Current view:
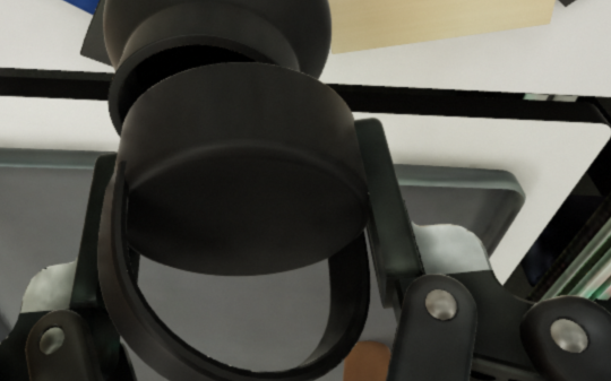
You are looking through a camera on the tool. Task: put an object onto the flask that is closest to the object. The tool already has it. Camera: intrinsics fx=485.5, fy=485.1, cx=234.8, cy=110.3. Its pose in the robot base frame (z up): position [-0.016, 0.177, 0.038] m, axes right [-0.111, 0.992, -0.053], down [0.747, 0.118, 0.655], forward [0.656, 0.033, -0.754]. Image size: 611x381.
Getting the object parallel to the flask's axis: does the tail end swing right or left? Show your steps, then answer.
Leading end at (239, 144)
50 mm back along its center line: (243, 352)
If it were straight, that would be at (226, 338)
The difference has a component of 20.3 px right
At about 5.32 px/mm, that's 20.3 / 5.32 = 3.8 mm
Its tail end leans asin(3.8 / 50) = 4° that way, so its leading end points left
So: Left
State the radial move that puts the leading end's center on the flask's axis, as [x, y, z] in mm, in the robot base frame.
[-1.7, -9.9, 0.0]
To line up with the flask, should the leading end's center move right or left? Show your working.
Leading end at (239, 144), flask at (204, 117)
Gap along the axis ≈ 6.9 mm
Pushed straight on, it lands at (240, 126)
Its miss has a component of 36.5 px right
Scale that way ≈ 3.71 px/mm
Offset = 36.5 / 3.71 = 9.8 mm
So: Left
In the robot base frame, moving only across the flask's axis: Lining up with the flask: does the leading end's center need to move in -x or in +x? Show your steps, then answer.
Move right ≈ -9.8 mm, along [-0.02, 1.00, 0.00]
Move away from the camera ≈ -1.8 mm, along [1.00, 0.02, 0.00]
x: -9.8 × -0.02 + -1.8 × 1.0 = -1.6 mm
So: -x
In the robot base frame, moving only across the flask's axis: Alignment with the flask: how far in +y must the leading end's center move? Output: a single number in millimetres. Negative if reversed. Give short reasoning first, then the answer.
Move right ≈ -9.8 mm, along [-0.02, 1.00, 0.00]
Move away from the camera ≈ -1.8 mm, along [1.00, 0.02, 0.00]
y: -9.8 × 1.0 + -1.8 × 0.02 = -9.8 mm
So: -9.8
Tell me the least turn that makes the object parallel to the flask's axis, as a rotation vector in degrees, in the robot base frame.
[4, -8, 0]
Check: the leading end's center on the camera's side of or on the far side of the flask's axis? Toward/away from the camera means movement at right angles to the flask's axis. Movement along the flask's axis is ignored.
Far side
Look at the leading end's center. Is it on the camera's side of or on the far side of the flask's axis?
Far side
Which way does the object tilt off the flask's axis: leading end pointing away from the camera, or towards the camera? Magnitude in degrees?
8 deg towards
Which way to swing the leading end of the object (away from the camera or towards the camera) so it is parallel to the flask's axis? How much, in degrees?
8 deg away
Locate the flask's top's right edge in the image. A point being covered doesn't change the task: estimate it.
(301, 128)
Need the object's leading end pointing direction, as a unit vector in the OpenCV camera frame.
[-0.01, -0.76, 0.66]
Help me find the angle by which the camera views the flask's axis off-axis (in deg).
42
